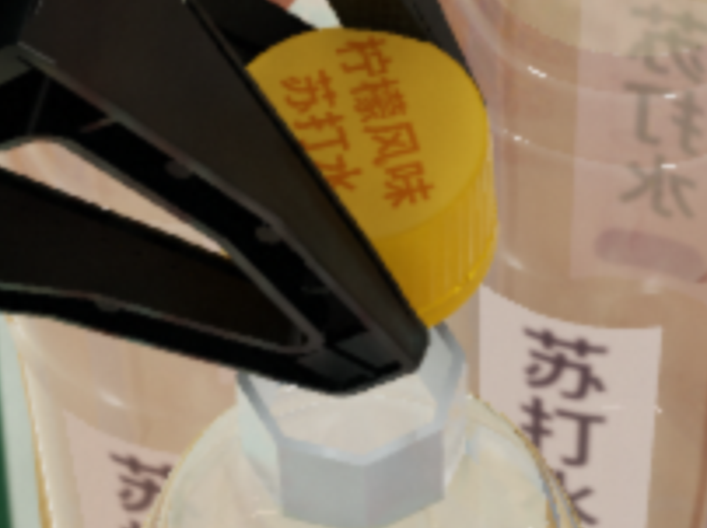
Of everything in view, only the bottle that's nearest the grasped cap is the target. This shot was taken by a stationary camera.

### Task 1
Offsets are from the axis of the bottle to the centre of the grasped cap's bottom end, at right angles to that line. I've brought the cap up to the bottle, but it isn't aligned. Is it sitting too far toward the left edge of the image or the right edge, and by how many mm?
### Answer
The right edge, 2 mm
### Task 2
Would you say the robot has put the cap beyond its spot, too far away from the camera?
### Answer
Yes
